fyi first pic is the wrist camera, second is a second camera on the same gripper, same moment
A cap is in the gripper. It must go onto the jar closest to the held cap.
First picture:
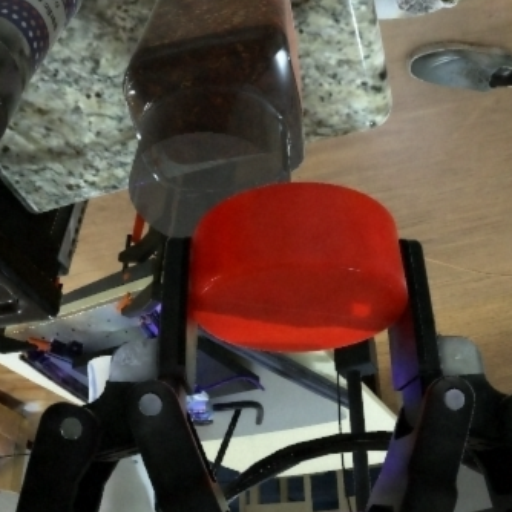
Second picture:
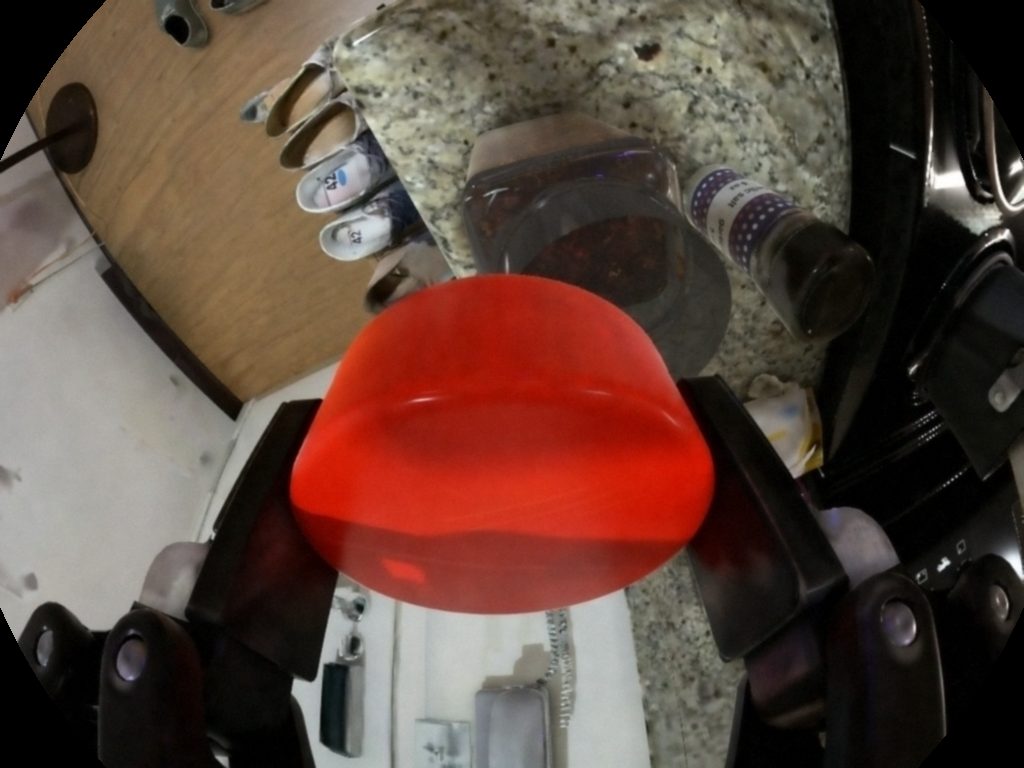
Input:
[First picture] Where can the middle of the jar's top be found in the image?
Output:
[209, 196]

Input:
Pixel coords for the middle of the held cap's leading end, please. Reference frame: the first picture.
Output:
[295, 242]

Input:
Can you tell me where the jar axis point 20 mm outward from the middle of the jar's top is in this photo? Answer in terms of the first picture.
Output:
[204, 249]

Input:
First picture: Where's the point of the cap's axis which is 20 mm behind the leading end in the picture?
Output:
[298, 309]

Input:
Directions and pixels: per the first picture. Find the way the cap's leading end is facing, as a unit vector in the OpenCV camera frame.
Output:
[-0.05, -0.82, 0.57]

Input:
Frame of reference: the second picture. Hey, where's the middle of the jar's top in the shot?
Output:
[622, 335]

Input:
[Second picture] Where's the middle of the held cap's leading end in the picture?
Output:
[502, 433]

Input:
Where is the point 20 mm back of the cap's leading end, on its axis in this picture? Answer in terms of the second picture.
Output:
[506, 541]

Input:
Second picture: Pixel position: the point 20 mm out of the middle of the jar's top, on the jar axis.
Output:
[653, 408]

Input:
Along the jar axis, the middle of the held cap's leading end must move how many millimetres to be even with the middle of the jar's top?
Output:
19.8 mm

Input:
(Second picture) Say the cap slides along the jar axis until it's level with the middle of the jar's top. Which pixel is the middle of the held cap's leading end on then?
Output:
[498, 355]

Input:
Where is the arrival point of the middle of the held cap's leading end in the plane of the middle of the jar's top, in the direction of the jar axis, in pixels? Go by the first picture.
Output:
[292, 191]

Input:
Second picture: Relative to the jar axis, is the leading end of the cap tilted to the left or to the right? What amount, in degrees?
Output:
Left, 1.1 deg

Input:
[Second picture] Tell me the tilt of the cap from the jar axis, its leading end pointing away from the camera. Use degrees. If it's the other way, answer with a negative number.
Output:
+5.7

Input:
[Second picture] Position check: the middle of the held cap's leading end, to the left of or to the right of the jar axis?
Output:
Left

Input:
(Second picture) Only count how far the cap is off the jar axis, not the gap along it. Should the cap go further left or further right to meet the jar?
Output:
right

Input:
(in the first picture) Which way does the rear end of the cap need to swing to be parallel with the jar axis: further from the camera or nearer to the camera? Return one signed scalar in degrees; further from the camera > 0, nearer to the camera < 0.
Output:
-5.8
